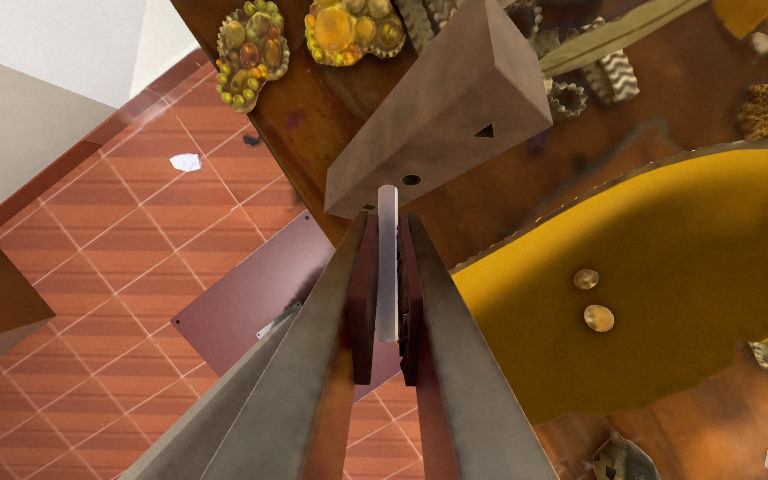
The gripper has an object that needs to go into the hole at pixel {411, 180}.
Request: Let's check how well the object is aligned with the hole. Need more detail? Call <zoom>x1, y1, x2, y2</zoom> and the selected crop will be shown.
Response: <zoom>280, 120, 460, 300</zoom>
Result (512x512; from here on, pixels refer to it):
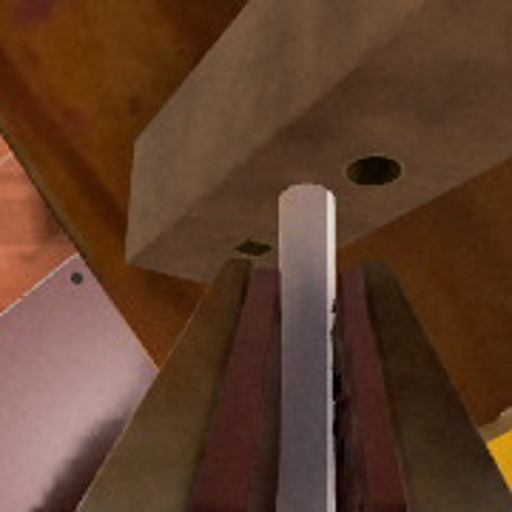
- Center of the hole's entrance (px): [373, 171]
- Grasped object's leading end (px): [306, 195]
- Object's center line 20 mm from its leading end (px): [305, 339]
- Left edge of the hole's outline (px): [344, 172]
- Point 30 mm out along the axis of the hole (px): [378, 367]
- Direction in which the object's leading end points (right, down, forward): [0.01, -0.96, 0.27]
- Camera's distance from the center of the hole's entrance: 10.1 cm
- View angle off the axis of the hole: 60 deg
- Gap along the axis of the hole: 8.4 mm
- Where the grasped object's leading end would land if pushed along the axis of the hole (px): [307, 140]
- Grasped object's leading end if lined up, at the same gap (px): [374, 223]

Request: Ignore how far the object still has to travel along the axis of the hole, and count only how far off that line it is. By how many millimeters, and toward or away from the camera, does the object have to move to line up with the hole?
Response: 8.8 mm away from the camera.

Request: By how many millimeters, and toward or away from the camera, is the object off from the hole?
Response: 8.8 mm toward the camera.

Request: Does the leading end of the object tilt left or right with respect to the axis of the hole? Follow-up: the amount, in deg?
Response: 0 deg

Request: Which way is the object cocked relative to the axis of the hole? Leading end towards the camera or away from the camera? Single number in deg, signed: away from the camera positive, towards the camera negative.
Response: 0
